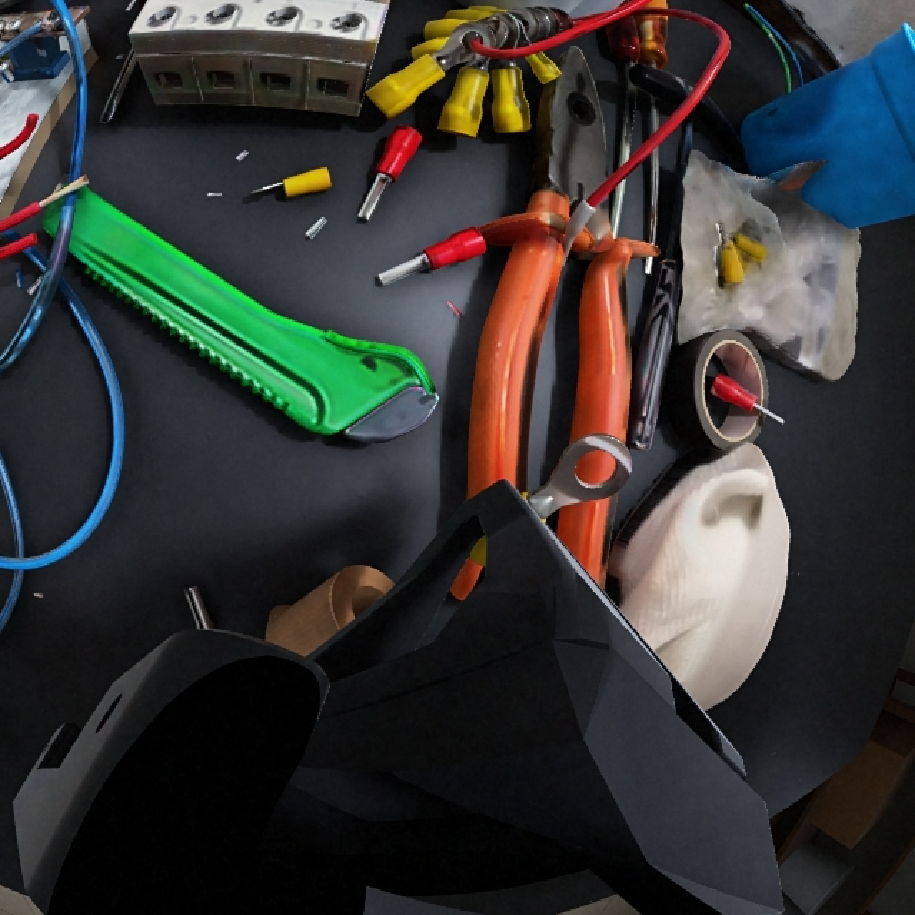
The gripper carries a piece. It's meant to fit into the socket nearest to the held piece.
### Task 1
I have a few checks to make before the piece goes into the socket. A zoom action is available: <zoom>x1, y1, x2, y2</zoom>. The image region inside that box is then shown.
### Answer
<zoom>180, 380, 550, 750</zoom>
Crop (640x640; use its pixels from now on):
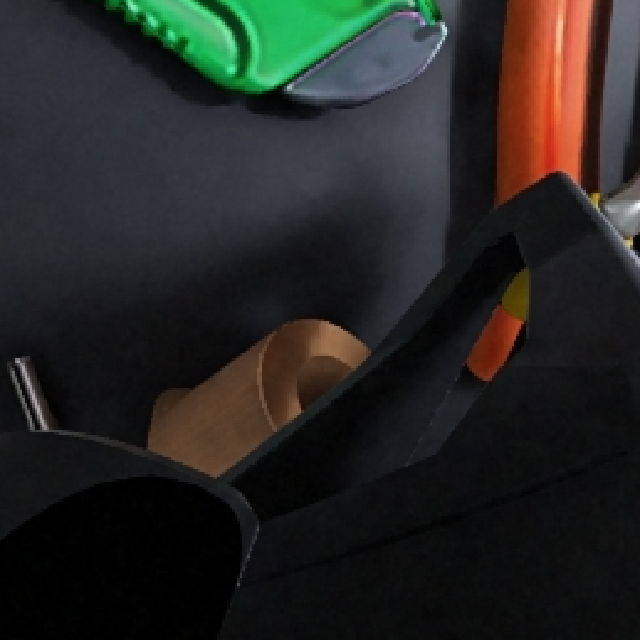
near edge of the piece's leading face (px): (492, 296)
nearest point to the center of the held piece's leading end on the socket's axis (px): (482, 310)
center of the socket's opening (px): (336, 399)
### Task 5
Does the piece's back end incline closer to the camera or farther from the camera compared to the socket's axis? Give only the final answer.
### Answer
farther
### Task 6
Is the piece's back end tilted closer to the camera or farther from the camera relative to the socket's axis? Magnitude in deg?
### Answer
3° farther
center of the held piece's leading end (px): (508, 285)
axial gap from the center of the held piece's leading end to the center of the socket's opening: 31.7 mm
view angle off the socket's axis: 47°
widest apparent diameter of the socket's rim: 99 px
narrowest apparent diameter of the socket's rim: 67 px
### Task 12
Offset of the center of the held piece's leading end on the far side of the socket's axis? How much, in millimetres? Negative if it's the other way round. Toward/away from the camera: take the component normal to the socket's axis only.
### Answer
9.9
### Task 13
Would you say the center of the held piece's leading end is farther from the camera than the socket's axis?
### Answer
yes
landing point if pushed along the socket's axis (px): (368, 373)
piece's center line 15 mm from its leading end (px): (590, 234)
